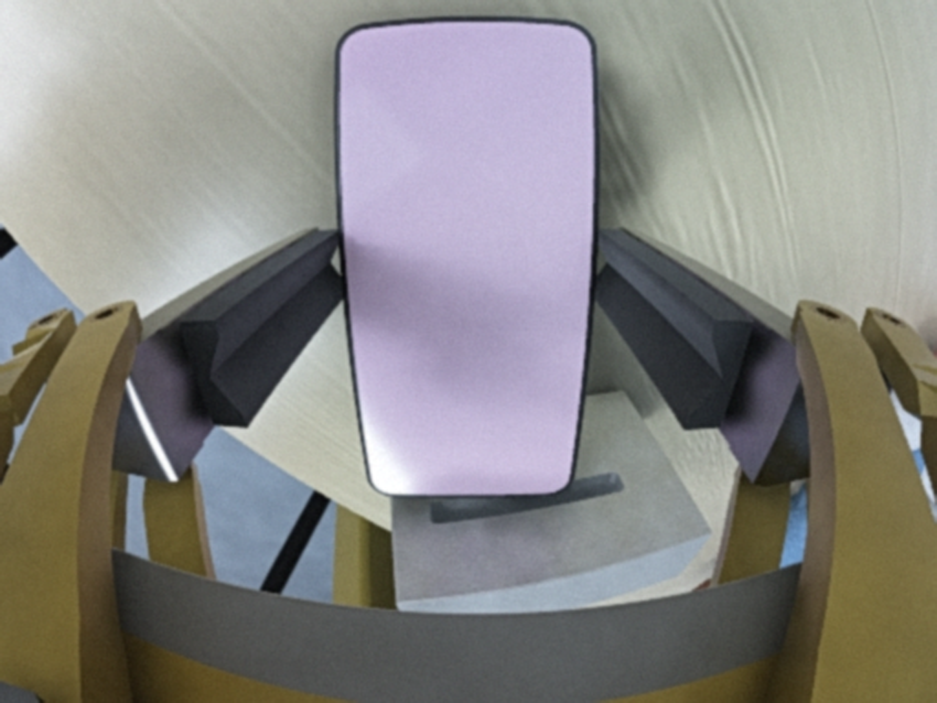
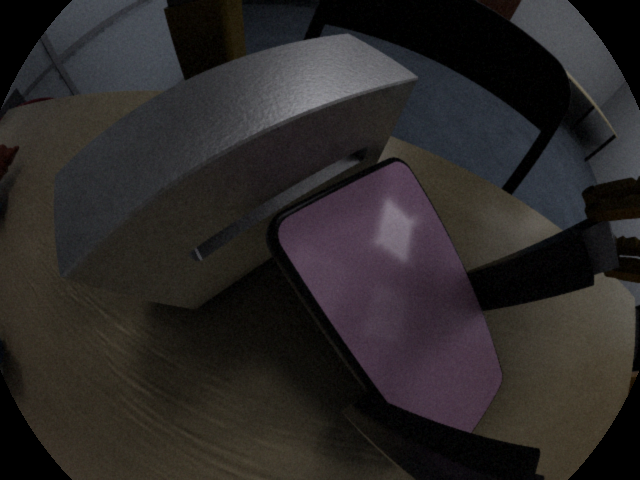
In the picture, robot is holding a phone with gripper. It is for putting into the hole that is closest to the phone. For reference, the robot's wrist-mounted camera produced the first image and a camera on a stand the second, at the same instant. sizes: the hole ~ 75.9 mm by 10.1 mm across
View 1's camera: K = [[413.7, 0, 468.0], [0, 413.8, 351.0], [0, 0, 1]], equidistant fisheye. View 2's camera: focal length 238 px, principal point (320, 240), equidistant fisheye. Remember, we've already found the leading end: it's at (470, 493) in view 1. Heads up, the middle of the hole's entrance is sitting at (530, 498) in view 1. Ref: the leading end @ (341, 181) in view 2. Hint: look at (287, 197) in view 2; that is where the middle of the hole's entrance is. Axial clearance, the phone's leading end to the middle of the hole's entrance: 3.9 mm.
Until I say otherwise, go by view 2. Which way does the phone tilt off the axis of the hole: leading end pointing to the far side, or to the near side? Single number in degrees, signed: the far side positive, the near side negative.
-11

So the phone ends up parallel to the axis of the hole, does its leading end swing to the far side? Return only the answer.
Yes

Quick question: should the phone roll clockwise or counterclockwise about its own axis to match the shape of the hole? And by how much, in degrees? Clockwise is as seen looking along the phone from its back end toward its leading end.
9° counterclockwise

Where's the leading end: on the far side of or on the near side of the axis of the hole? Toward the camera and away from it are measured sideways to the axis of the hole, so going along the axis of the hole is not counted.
Far side

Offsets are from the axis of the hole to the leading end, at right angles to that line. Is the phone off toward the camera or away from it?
away

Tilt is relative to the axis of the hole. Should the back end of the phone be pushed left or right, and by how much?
Right, 7°

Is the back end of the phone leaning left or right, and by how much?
Left, 7°
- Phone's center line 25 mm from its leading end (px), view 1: (470, 436)
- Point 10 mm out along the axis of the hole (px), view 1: (533, 482)
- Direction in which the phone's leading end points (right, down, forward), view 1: [0.01, 0.94, 0.35]
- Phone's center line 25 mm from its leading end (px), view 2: (376, 237)
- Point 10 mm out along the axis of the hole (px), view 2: (304, 219)
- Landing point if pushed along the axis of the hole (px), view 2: (335, 174)
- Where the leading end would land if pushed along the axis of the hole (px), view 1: (470, 499)
